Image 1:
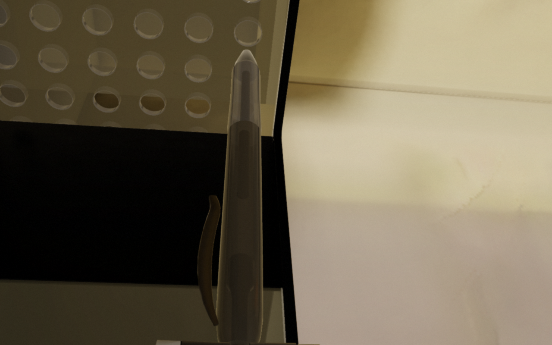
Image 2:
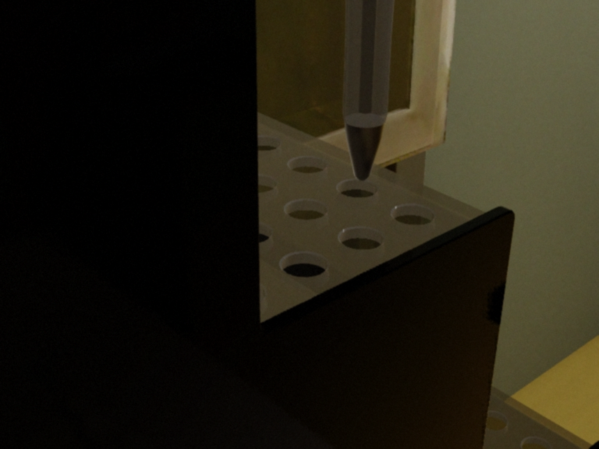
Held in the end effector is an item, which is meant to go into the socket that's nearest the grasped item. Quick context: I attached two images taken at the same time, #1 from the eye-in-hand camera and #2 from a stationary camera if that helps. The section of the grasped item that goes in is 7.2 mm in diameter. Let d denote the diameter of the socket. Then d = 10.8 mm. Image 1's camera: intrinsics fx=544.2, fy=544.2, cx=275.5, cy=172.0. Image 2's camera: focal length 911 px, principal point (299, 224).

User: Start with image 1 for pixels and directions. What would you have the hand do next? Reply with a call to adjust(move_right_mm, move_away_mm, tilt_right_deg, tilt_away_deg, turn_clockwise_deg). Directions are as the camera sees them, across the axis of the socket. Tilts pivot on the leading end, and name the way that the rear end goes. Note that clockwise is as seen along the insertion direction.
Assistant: adjust(0.6, 0.1, 0, 2, 0)
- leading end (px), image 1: (246, 52)
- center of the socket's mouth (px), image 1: (248, 33)
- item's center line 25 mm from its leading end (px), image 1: (245, 85)
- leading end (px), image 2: (361, 178)
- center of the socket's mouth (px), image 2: (361, 237)
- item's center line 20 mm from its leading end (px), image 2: (365, 99)
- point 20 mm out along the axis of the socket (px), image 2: (363, 165)
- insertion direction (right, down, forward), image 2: [0.01, 0.87, 0.48]
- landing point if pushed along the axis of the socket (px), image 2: (360, 237)
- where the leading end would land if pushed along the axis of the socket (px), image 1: (246, 33)
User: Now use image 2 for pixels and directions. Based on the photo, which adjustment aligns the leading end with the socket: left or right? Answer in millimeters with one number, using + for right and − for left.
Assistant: +0.4
